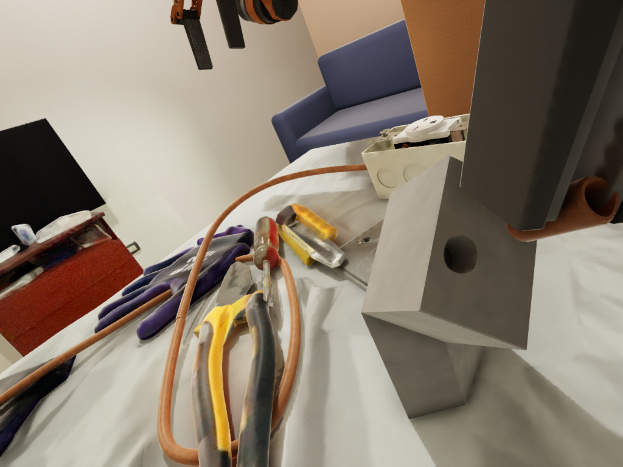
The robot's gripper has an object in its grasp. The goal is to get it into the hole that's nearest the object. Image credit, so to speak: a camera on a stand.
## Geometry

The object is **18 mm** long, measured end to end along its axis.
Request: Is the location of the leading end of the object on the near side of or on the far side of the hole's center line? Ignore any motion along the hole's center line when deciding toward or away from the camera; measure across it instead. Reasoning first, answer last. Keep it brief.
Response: Leading end at [520, 223], hole at [460, 253]
Gap along the axis ≈ 22.0 mm
Pushed straight in, it lands at [452, 243]
Its miss has a component of 4.4 px to the near side
Scale that way ≈ 2.95 px/mm
Offset = 4.4 / 2.95 = 1.5 mm
Answer: Near side
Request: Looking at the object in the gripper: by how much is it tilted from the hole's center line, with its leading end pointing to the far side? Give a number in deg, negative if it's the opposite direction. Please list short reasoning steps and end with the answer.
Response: If it were straight, the object would be seen about 50° from end-on
It's seen about 43° from end-on
Its back end leans 50 - 43 = 7° to the near side, so its leading end points to the far side
Answer: +7
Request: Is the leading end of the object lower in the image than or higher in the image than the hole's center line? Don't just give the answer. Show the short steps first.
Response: Leading end at [520, 223], hole at [460, 253]
Gap along the axis ≈ 22.0 mm
Pushed straight in, it lands at [452, 243]
Its miss has a component of 12.3 px toward the top of the picture
Scale that way ≈ 3.69 px/mm
Offset = 12.3 / 3.69 = 3.3 mm
Answer: Higher
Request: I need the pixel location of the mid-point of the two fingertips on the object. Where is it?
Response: [542, 188]
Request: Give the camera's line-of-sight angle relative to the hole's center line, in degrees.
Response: 41°
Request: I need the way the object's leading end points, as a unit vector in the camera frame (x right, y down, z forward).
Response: [-0.17, 0.21, 0.96]
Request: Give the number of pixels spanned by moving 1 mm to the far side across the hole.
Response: 2.9
